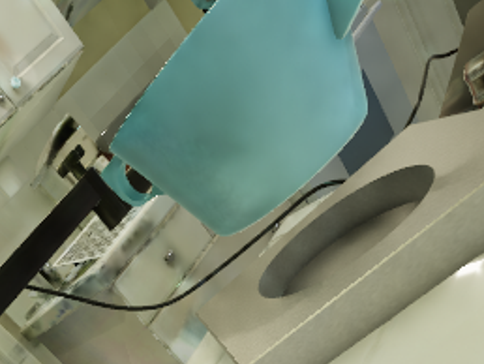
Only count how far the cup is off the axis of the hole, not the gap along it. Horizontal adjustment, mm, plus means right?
4.5 mm
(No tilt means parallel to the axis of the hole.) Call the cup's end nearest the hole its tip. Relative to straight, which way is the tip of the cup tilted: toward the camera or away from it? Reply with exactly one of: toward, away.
toward
